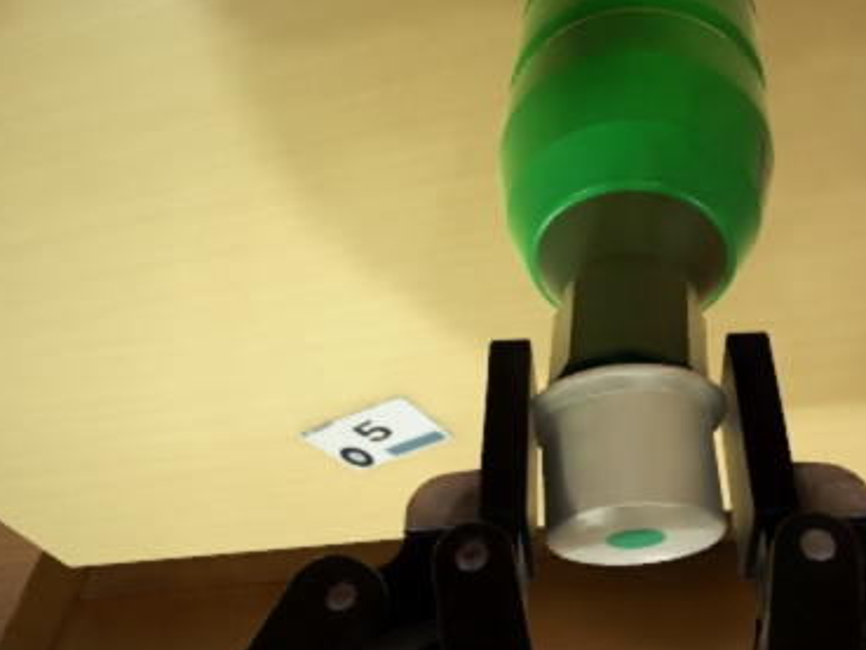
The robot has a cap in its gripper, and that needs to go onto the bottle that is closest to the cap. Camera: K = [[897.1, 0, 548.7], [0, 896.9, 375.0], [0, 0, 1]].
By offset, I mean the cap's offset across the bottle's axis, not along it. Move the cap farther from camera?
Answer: Yes
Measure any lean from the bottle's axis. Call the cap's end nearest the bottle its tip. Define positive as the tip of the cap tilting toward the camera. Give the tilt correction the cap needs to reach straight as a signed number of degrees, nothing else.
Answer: -10
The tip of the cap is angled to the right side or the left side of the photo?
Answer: It is angled to the left side.
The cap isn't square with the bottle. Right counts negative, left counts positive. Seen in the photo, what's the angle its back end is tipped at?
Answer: -6°
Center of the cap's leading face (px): (624, 411)
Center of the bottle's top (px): (626, 398)
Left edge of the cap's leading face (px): (522, 419)
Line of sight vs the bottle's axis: 53 degrees
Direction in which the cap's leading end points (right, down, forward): [-0.05, -0.88, 0.48]
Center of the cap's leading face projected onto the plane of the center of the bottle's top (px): (624, 391)
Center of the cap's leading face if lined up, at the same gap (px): (626, 419)
